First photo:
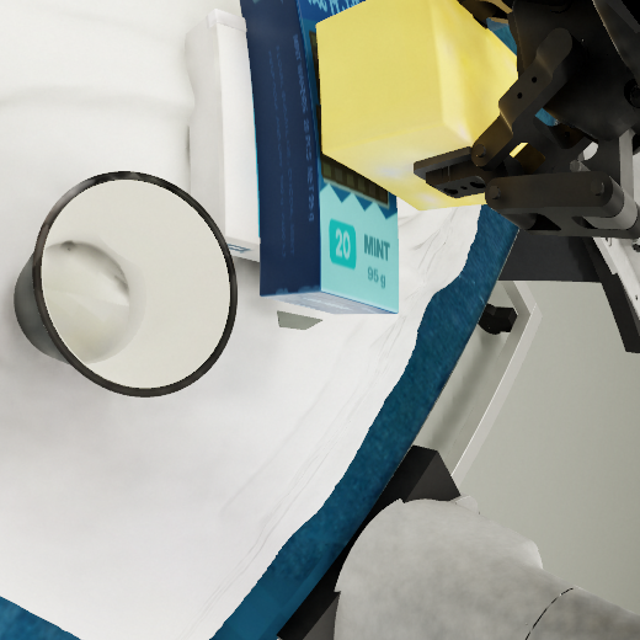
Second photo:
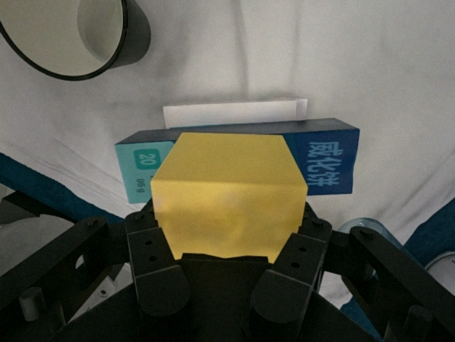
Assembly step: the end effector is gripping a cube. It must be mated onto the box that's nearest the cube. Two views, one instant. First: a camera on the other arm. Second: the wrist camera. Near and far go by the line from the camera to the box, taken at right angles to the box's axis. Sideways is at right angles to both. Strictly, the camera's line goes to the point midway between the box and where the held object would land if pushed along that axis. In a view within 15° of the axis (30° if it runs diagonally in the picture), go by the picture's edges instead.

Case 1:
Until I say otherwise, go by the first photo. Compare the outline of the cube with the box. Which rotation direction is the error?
Clockwise

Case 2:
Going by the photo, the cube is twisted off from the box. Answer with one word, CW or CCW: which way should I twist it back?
CCW

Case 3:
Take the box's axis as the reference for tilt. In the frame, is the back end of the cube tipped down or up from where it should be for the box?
down

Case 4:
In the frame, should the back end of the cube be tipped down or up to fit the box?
up

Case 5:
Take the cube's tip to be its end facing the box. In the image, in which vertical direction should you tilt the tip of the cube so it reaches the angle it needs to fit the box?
Down

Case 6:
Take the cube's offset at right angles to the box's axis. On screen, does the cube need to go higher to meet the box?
Yes

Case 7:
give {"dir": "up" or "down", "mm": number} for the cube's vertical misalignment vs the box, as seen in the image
{"dir": "down", "mm": 3.8}

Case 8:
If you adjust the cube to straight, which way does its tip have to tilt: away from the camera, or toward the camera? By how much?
Away from the camera, 4.3 degrees
